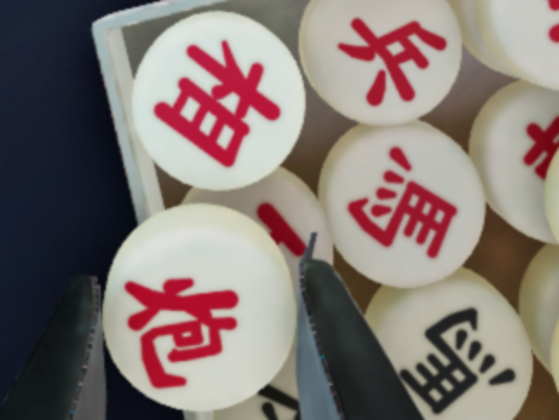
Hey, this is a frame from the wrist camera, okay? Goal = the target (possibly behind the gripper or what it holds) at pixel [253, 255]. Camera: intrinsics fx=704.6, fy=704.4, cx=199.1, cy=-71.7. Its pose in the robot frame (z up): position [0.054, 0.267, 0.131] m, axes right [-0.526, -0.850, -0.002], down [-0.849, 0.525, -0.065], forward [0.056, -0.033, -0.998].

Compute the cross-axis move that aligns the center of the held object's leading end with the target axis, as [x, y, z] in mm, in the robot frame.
[-4.4, -7.5, 0.0]
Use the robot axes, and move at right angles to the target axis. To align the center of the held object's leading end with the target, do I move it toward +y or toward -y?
-y
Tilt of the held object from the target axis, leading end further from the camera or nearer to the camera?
nearer
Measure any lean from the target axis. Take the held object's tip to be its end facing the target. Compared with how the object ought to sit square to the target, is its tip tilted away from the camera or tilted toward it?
Toward it
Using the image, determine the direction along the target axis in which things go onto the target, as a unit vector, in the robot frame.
[0.00, 0.00, -1.00]
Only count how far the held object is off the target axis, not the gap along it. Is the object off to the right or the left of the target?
It's off to the left.
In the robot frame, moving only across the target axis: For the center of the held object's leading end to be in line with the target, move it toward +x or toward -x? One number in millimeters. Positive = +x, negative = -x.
-4.4
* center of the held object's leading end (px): (199, 285)
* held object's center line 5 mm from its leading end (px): (199, 306)
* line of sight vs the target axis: 21°
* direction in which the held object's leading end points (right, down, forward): [0.00, -0.09, 1.00]
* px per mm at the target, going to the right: 6.2
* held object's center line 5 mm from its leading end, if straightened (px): (199, 301)
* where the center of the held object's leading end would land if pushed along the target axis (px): (199, 257)
